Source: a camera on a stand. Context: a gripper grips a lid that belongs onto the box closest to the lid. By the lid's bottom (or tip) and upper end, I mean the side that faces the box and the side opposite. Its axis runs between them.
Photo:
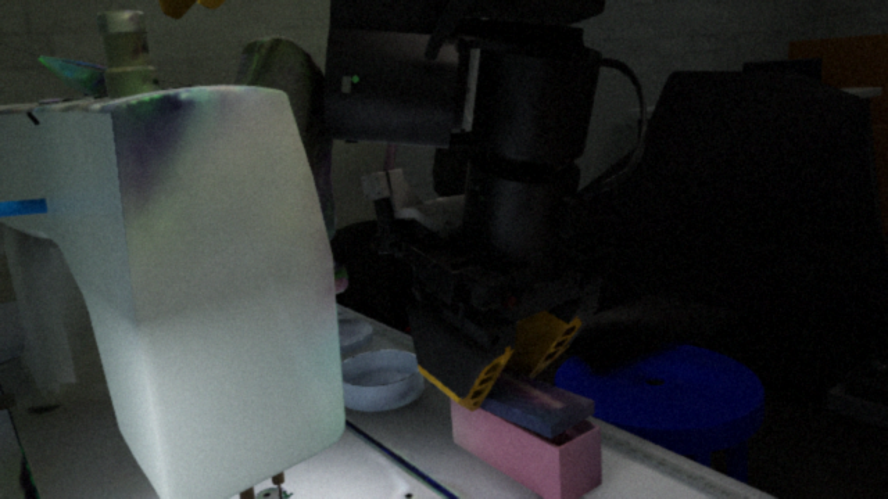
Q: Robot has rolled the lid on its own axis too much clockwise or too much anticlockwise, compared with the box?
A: anticlockwise
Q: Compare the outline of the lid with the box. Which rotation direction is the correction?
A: Clockwise
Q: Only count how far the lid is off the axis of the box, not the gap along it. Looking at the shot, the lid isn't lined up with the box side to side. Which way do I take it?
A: Right
